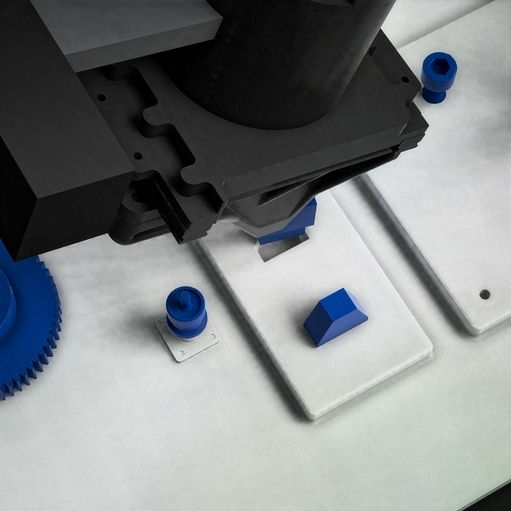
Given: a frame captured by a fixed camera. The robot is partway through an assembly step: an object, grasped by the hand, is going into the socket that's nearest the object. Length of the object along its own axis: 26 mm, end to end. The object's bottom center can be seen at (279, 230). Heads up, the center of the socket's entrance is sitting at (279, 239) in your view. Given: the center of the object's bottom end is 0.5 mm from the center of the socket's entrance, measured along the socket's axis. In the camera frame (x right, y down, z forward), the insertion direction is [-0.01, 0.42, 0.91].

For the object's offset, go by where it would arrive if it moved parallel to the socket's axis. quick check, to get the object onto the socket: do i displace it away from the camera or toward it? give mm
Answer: toward the camera, 3.3 mm

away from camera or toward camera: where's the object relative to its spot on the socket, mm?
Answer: away from camera, 3.3 mm

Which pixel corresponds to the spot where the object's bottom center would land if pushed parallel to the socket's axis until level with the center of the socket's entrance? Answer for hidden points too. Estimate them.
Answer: (279, 230)

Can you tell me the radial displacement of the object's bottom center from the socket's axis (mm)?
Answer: 3.3
